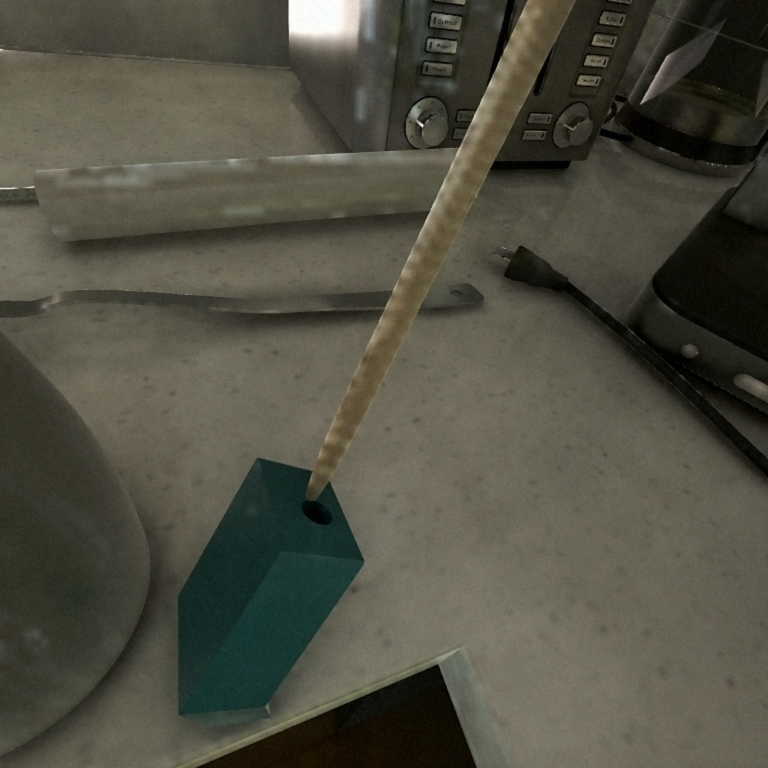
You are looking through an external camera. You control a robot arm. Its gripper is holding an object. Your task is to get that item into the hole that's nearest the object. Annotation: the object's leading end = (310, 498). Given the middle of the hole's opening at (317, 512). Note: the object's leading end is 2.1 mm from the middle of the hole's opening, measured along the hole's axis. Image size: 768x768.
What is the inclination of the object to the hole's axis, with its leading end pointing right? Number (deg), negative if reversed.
5
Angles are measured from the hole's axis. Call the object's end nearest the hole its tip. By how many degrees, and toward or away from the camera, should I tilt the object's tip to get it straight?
9 degrees, toward the camera.
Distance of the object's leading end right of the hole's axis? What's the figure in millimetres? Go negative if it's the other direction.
-3.0
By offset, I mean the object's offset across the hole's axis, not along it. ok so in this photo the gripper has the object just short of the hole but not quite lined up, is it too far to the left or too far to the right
too far to the left
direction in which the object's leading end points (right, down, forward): [-0.42, 0.83, 0.38]
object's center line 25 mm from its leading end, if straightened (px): (365, 408)
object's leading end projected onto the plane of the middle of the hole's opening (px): (305, 505)
